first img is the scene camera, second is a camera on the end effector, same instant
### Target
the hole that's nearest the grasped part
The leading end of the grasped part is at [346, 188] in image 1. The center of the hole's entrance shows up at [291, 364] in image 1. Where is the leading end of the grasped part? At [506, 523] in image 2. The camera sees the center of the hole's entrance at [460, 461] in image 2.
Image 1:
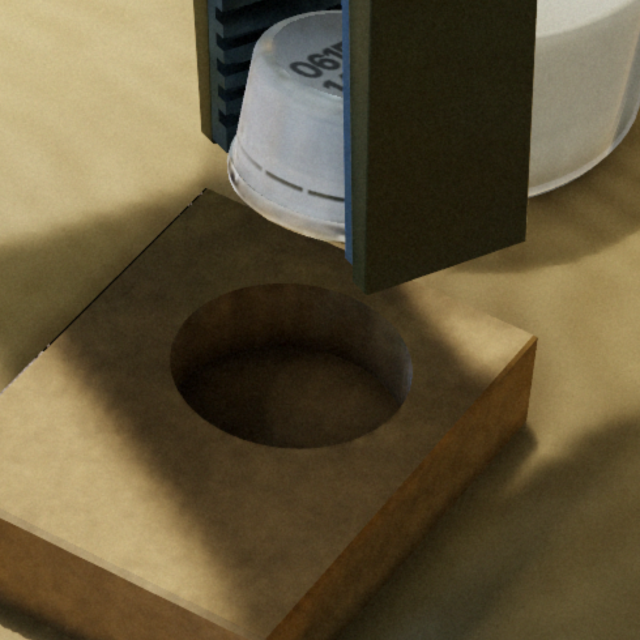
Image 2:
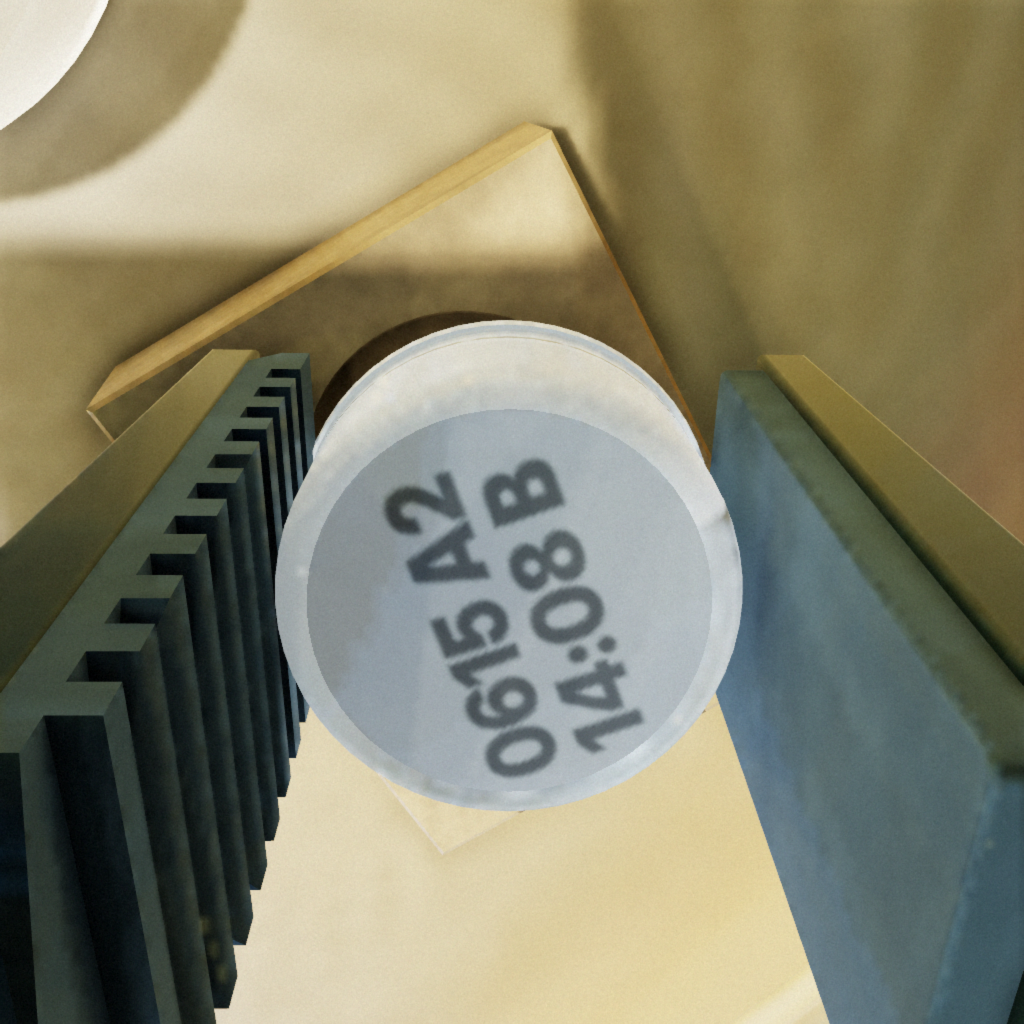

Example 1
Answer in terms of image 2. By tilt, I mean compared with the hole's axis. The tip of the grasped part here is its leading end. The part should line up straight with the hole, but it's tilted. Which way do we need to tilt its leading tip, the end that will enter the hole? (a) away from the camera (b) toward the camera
b

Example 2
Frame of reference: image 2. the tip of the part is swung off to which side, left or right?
right

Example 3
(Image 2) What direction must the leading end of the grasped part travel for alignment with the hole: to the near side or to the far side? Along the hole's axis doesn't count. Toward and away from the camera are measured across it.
far side

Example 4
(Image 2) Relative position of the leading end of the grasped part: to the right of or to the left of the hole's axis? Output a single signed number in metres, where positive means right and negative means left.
0.002

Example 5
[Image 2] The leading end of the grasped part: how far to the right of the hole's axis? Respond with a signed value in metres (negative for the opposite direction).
0.002

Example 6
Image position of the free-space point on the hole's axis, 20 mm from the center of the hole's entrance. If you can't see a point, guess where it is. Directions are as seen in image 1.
[301, 253]

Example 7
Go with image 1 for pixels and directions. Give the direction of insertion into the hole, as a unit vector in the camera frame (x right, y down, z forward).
[-0.04, 0.74, 0.67]

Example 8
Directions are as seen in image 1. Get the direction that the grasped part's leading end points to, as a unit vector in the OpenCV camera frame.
[-0.11, 0.86, 0.50]

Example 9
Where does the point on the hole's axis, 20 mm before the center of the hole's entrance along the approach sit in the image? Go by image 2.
[485, 541]

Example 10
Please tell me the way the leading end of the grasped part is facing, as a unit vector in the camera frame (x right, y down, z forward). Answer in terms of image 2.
[-0.02, -0.26, 0.97]

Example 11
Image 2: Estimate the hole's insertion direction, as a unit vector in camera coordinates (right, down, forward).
[-0.16, -0.40, 0.90]

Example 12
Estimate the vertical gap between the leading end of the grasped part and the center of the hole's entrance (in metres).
0.029

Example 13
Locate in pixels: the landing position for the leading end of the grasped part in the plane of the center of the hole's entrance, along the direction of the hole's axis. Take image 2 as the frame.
[463, 408]

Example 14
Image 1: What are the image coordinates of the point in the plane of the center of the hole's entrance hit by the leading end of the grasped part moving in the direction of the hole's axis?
[331, 352]

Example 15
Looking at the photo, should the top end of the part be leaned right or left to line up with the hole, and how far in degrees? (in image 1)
Left, 3°

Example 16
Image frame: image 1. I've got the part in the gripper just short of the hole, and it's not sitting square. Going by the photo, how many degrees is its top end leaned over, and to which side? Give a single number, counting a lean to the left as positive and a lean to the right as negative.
-3°
